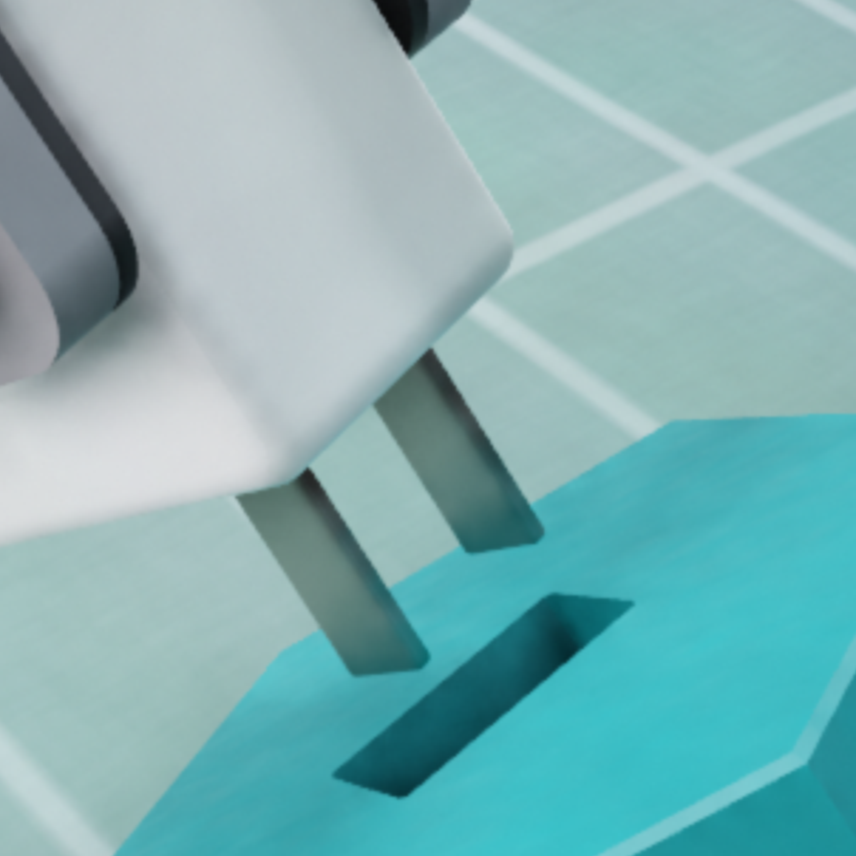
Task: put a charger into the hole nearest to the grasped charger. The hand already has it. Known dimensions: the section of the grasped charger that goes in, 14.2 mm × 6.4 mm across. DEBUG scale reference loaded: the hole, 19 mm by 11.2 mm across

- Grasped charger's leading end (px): (451, 606)
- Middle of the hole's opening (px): (479, 691)
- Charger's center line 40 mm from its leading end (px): (98, 52)
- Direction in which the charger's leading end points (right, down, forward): [0.55, 0.81, 0.21]
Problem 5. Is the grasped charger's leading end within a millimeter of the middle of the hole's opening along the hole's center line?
No
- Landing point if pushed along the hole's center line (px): (497, 672)
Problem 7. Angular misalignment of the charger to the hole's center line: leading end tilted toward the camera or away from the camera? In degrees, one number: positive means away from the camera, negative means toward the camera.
+3
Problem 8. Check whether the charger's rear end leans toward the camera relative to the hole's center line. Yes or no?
Yes
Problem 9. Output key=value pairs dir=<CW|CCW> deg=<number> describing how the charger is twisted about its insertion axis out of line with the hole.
dir=CCW deg=19
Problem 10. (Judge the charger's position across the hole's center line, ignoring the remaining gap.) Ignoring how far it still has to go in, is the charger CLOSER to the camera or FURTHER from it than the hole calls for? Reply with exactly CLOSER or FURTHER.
FURTHER
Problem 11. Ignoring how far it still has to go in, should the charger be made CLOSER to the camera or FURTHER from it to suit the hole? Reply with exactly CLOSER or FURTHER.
CLOSER
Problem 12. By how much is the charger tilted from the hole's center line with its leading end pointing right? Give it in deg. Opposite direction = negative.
-2
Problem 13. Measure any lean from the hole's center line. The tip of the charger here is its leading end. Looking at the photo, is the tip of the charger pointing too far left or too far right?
It's pointing too far left.
